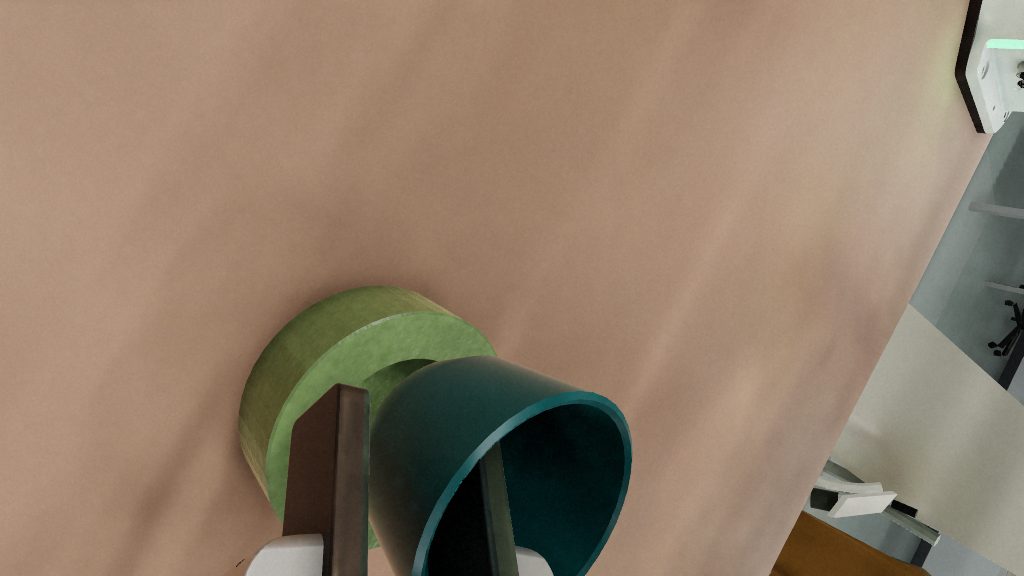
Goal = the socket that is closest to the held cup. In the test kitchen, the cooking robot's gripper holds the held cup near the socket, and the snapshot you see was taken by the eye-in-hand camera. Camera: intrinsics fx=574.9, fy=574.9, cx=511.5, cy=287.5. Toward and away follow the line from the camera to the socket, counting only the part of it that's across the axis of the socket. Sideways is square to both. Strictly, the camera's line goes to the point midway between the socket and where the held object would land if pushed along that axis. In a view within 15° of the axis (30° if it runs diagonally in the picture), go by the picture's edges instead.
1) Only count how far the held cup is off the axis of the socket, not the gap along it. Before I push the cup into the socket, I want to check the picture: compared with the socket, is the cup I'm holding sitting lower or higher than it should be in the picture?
higher
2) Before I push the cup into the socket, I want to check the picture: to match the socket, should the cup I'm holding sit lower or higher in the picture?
lower
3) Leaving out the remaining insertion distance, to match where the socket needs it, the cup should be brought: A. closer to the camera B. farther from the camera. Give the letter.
B
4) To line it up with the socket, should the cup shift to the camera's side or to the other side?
the other side
